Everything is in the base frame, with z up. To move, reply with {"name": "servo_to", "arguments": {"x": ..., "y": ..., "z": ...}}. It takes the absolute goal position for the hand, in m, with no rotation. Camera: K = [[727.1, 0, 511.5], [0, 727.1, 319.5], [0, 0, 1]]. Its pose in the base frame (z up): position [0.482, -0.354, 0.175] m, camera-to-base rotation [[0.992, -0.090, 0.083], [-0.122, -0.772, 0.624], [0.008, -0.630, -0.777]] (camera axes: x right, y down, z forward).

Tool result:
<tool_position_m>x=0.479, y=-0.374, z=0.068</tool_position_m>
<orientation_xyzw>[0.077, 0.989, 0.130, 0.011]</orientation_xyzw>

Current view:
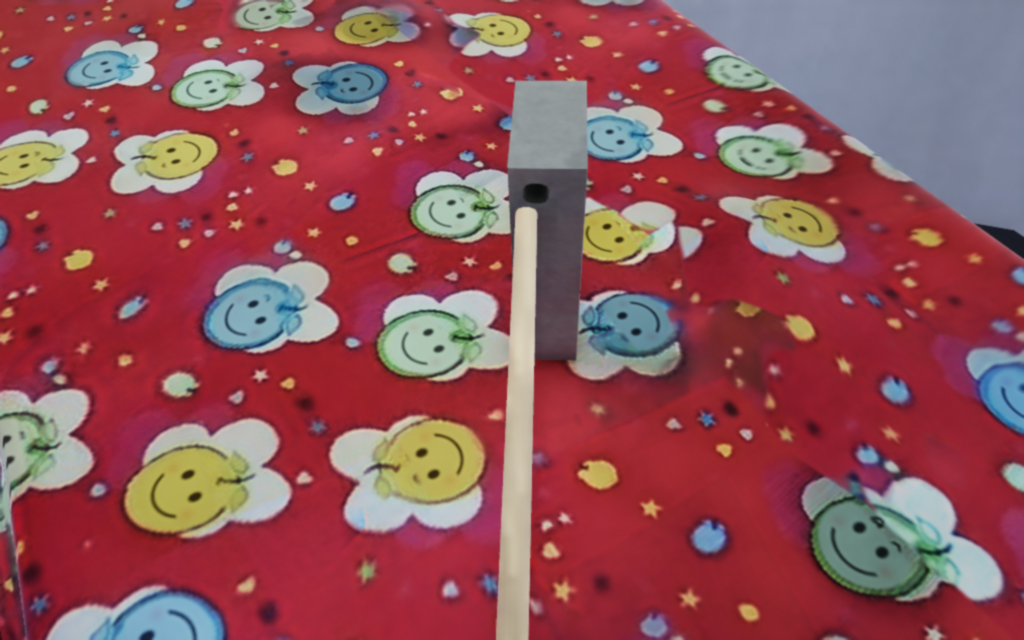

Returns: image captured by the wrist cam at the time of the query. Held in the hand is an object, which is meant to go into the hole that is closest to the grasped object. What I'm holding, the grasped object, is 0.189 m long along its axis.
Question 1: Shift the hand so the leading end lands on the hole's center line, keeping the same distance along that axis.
{"name": "servo_to", "arguments": {"x": 0.481, "y": -0.374, "z": 0.065}}
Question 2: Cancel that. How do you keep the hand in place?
{"name": "servo_to", "arguments": {"x": 0.479, "y": -0.374, "z": 0.068}}
